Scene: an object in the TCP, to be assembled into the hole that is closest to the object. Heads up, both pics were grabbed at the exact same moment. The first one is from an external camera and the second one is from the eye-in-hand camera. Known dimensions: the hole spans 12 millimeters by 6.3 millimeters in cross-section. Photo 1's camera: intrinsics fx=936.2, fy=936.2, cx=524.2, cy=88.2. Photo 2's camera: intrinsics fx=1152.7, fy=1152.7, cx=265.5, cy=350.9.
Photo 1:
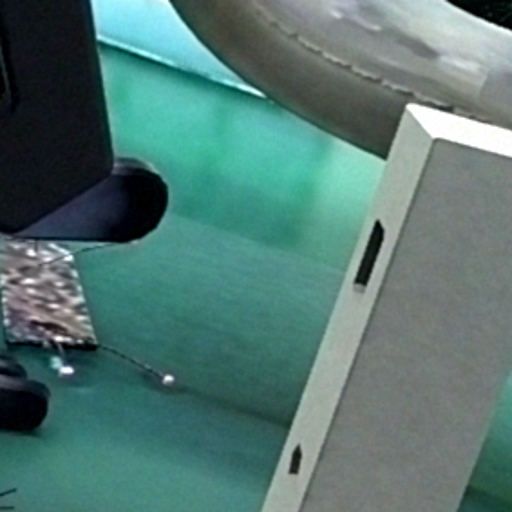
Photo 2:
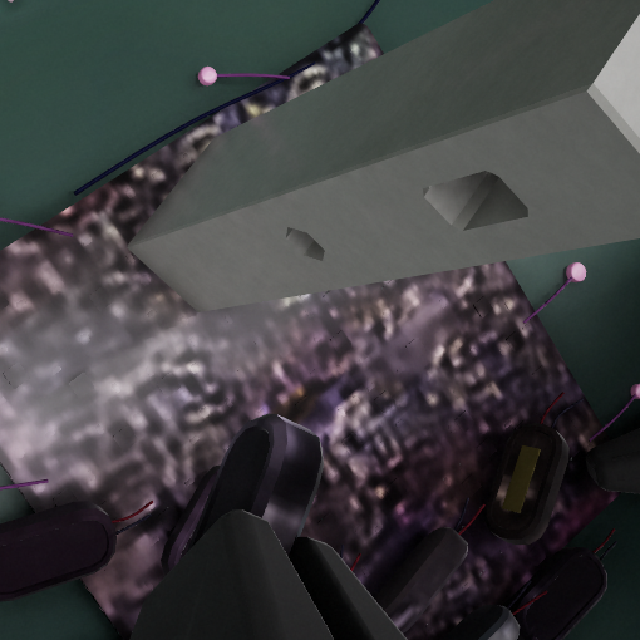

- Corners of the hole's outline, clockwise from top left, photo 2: [417, 190], [491, 168], [534, 215], [457, 231]
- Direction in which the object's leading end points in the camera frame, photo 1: [0.75, 0.14, 0.64]
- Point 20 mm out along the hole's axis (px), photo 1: [231, 233]
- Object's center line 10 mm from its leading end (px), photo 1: [85, 197]
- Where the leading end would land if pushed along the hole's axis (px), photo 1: [366, 245]
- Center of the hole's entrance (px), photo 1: [368, 261]
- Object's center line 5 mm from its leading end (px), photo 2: [268, 474]

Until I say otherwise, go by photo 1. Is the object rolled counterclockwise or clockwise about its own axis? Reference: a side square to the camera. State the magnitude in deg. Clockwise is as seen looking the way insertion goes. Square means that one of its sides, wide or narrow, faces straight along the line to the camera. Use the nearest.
23 degrees clockwise
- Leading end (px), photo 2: [289, 421]
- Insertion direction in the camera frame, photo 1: [0.87, 0.27, 0.41]
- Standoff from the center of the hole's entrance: 29 mm

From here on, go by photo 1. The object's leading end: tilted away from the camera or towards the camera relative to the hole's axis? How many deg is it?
14 degrees away
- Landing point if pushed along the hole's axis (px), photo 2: [459, 177]
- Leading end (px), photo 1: [163, 202]

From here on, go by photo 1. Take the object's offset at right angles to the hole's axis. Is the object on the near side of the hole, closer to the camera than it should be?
No

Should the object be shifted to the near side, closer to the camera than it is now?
Yes
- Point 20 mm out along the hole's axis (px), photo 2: [364, 361]
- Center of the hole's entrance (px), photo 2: [473, 202]
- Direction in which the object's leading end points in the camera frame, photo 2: [0.36, -0.92, 0.17]

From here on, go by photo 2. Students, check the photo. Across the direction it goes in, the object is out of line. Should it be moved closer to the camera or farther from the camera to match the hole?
Farther

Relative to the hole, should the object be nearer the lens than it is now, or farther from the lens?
Farther
